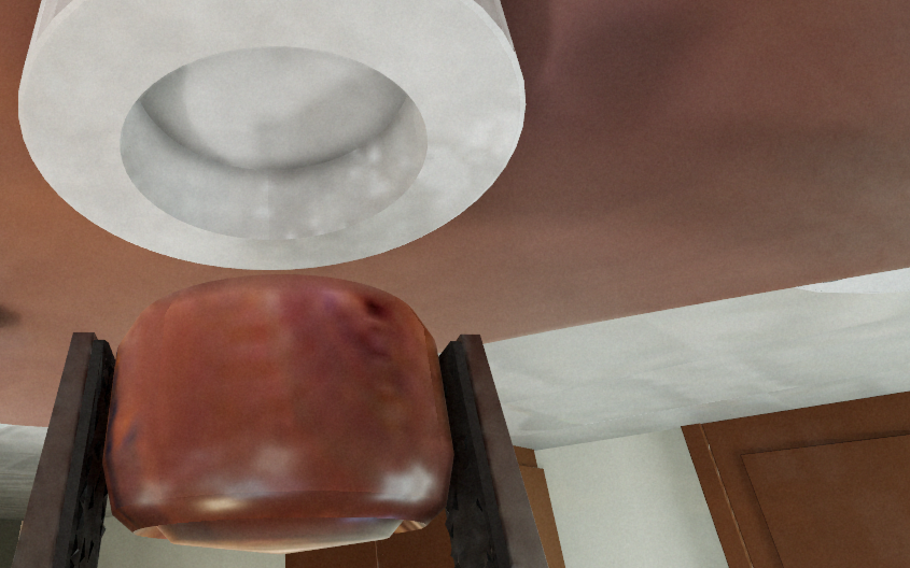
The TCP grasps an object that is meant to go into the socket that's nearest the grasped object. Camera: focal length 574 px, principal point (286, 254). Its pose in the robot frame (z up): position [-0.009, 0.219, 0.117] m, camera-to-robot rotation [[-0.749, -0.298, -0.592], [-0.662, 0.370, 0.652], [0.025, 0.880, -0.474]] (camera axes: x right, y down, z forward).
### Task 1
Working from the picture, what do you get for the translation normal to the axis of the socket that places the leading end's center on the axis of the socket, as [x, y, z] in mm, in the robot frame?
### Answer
[6.3, -7.5, 0.0]
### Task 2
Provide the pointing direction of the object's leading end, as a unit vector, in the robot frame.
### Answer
[-0.02, 0.02, -1.00]
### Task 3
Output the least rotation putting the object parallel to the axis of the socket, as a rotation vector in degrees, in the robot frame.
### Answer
[-1, -1, 0]
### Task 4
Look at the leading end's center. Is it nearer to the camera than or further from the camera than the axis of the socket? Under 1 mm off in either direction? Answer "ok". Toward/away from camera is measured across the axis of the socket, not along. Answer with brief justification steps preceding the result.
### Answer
Leading end at (277, 339), socket at (274, 165)
Gap along the axis ≈ 40.9 mm
Pushed straight in, it lands at (274, 188)
Its miss has a component of 23.2 px further from the camera
Scale that way ≈ 2.38 px/mm
Offset = 23.2 / 2.38 = 9.7 mm
Answer: further
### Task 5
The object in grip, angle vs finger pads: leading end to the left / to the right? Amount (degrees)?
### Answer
0°
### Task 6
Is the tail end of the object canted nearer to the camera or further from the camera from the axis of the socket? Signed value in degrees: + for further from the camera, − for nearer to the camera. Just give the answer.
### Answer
-1
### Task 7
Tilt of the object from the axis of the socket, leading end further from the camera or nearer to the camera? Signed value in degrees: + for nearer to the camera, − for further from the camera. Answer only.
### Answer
-1
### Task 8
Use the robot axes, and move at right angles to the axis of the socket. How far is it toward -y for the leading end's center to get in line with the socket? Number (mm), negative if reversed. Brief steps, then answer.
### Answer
Move to the right ≈ 0.2 mm, along [-0.75, -0.66, 0.00]
Move further from the camera ≈ -9.7 mm, along [-0.66, 0.75, 0.00]
y: 0.2 × -0.66 + -9.7 × 0.75 = -7.4 mm
Answer: 7.4
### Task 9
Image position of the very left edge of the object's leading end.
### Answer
(133, 342)
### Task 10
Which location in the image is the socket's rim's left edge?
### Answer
(124, 167)
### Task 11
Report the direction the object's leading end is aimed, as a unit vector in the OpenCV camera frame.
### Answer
[-0.02, -0.87, 0.50]
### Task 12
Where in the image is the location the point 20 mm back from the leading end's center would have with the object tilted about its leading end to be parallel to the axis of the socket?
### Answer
(278, 431)
